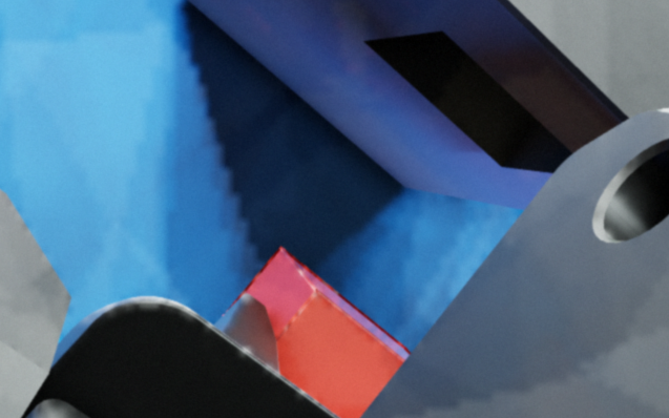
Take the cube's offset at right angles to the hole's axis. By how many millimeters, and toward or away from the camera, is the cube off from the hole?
21.1 mm away from the camera.

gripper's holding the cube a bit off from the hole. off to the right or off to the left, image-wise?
to the right

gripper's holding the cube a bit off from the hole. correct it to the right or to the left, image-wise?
to the left

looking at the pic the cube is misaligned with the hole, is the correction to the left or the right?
to the left

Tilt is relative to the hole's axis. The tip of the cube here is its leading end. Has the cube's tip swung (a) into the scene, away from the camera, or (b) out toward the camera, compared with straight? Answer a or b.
b

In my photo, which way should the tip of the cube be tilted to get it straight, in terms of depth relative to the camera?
Away from the camera

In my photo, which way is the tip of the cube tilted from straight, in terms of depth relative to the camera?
Toward the camera

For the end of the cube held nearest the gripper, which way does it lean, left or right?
left
